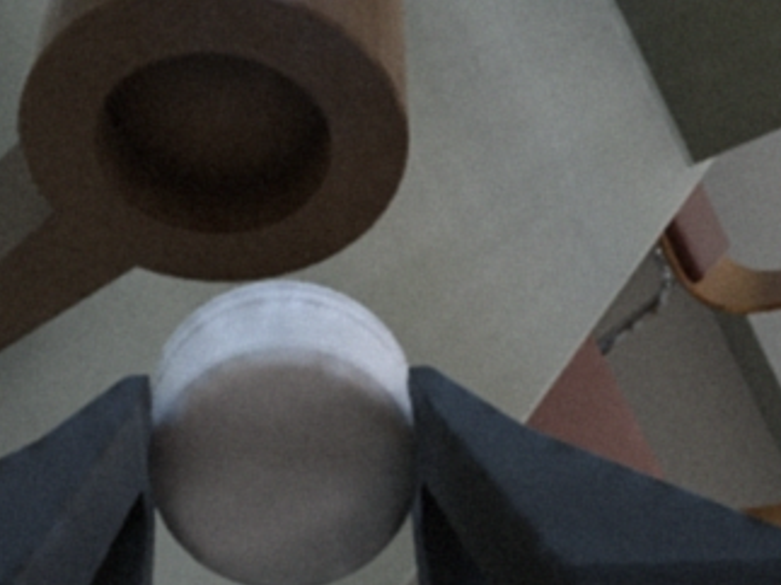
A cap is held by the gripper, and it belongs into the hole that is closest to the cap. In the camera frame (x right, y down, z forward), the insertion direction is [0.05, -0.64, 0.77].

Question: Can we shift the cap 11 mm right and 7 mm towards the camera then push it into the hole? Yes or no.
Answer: No. That move goes the wrong way. Tilt the cap's back end 25.6° away from the camera, pivoting on its leading end. Shift the cap 11 mm left and 7 mm towards the camera. Then guide it straight in.
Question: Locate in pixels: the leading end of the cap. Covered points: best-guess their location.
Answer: [281, 404]
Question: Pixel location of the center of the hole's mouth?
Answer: [212, 147]
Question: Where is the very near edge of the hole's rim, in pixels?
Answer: [217, 52]
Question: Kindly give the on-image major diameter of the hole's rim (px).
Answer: 239
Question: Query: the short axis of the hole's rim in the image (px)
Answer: 180
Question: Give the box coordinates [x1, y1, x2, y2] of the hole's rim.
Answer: [93, 51, 332, 234]
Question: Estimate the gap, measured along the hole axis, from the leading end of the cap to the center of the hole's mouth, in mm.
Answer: 37
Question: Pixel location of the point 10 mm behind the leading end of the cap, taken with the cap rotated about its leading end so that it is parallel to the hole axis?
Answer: [278, 473]
